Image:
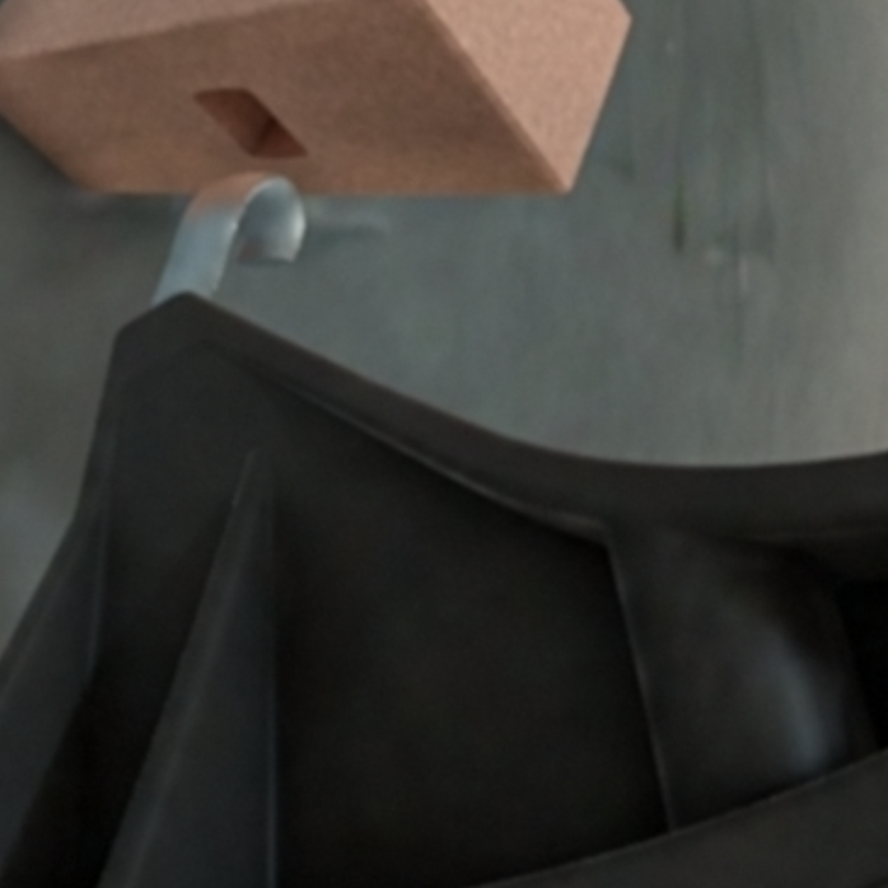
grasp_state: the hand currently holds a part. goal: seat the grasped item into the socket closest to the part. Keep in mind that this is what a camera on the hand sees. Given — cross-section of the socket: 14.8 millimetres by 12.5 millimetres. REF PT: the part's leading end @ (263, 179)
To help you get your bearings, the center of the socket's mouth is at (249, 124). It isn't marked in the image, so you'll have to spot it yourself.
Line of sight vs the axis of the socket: 64.1 deg
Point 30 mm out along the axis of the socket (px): (136, 311)
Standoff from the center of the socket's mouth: 6.2 mm
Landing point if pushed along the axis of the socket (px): (284, 142)
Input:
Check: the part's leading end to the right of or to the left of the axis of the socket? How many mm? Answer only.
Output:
Right, 5.2 mm
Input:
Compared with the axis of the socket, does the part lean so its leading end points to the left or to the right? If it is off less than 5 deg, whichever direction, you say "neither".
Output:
Left
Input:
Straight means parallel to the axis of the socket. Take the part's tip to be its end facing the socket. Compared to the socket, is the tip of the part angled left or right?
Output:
Left.
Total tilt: 8.9 deg
